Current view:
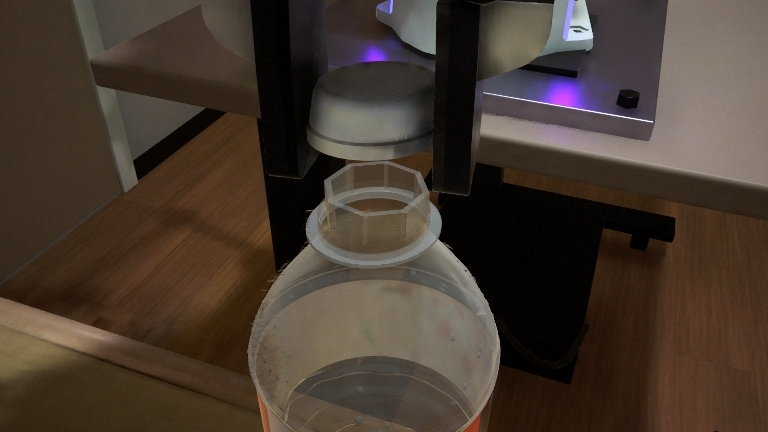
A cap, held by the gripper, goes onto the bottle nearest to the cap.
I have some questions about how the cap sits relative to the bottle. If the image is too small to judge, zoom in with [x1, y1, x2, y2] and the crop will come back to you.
[240, 30, 500, 290]
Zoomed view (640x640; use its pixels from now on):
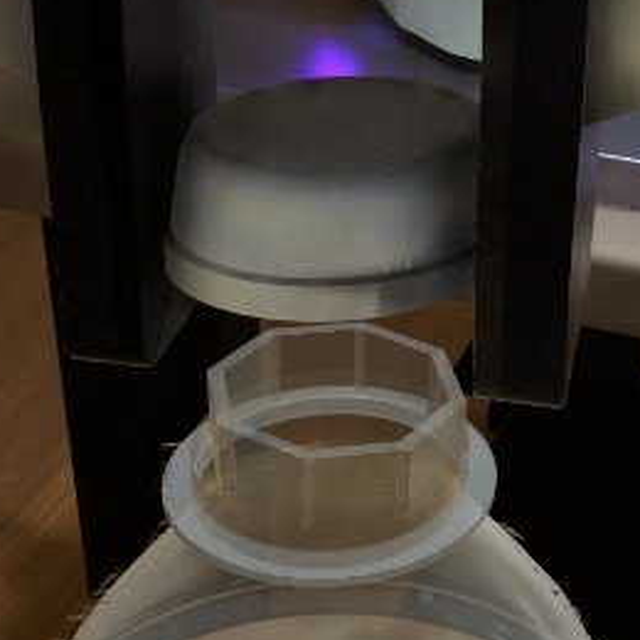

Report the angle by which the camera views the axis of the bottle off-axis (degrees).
57°

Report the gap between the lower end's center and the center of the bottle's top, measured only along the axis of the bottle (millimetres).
13.6 mm

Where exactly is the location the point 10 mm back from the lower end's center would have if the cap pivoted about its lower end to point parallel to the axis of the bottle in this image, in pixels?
(336, 146)

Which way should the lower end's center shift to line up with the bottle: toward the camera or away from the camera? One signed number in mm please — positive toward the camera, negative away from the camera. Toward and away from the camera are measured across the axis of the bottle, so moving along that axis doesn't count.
-0.6

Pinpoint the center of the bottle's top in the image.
(335, 384)

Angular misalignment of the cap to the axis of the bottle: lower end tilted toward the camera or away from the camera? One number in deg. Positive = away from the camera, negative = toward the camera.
-4

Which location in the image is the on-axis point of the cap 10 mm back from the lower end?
(335, 142)

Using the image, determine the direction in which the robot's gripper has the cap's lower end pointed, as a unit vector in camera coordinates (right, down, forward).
[0.00, 0.86, 0.52]
